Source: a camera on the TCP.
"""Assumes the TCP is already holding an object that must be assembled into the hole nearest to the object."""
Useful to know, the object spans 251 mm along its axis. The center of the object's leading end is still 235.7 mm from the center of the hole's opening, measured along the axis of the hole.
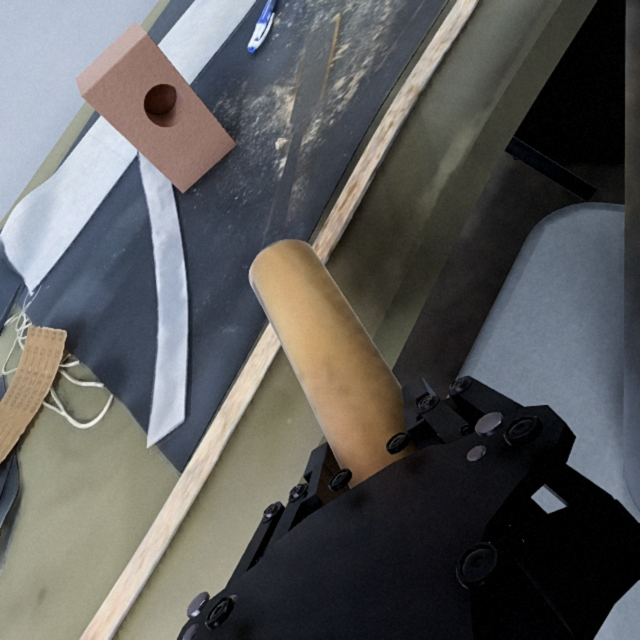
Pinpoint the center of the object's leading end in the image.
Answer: (279, 262)
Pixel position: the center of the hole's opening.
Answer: (165, 106)
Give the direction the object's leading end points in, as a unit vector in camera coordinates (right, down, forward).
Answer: [-0.41, -0.72, 0.55]
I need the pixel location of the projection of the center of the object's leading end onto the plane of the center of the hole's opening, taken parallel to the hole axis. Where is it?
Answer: (164, 106)
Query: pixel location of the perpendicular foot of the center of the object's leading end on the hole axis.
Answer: (280, 261)
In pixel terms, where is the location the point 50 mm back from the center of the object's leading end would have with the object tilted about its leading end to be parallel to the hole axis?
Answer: (331, 332)
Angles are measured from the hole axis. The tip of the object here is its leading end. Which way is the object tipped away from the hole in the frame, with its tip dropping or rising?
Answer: rising
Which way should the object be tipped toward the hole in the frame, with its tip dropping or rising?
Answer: dropping
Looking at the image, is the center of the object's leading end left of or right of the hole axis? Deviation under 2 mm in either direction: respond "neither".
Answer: neither
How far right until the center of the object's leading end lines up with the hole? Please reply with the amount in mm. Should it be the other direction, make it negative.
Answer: 0
